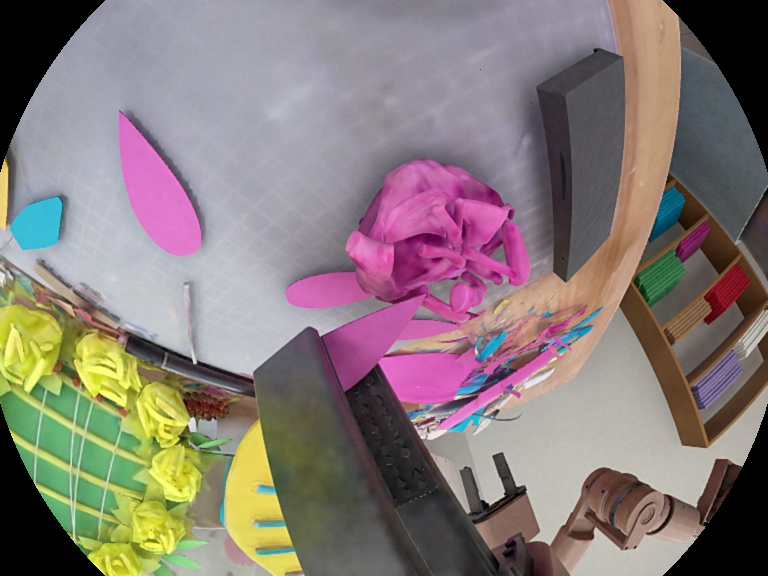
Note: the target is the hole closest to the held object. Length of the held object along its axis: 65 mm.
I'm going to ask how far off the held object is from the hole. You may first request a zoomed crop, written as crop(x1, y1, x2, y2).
crop(300, 70, 620, 390)
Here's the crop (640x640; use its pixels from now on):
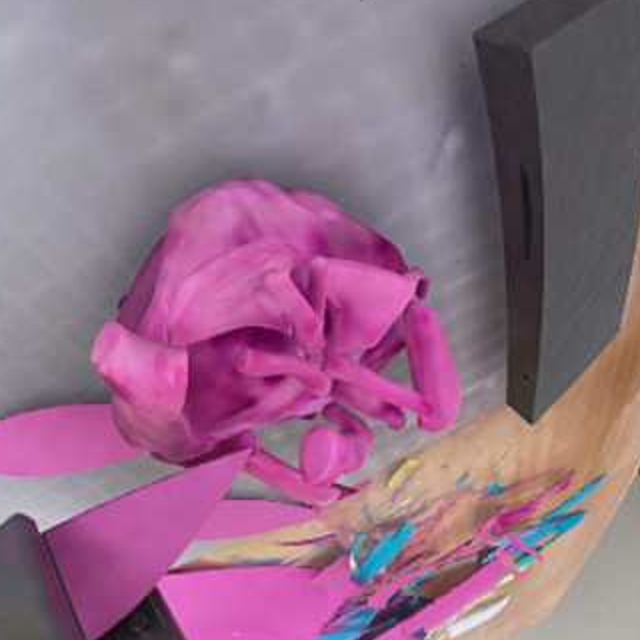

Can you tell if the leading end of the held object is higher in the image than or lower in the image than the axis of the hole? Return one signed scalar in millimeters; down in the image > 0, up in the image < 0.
-0.3

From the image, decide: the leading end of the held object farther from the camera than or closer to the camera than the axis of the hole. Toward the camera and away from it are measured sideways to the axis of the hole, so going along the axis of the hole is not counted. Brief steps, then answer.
Leading end at [253, 446], hole at [527, 213]
Gap along the axis ≈ 65.2 mm
Pushed straight in, it lands at [537, 200]
Its miss has a component of 16.3 px closer to the camera
Scale that way ≈ 3.18 px/mm
Offset = 16.3 / 3.18 = 5.1 mm
=> Closer

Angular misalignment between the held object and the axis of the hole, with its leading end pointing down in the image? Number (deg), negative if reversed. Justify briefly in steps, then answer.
Leading end at [253, 446]
30 mm back along its center line: [101, 565]
If it were straight, that would be at [101, 567]
The difference has a component of 1.8 px up in the image
At about 6.39 px/mm, that's 1.8 / 6.39 = 0.3 mm
Its rear end leans asin(0.3 / 30) = 1° that way, so its leading end points down in the image
=> 1

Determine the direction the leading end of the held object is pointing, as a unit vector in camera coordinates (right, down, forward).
[0.77, -0.63, -0.14]

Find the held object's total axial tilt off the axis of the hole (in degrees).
1 degree

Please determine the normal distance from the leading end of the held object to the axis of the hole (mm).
5.1 mm
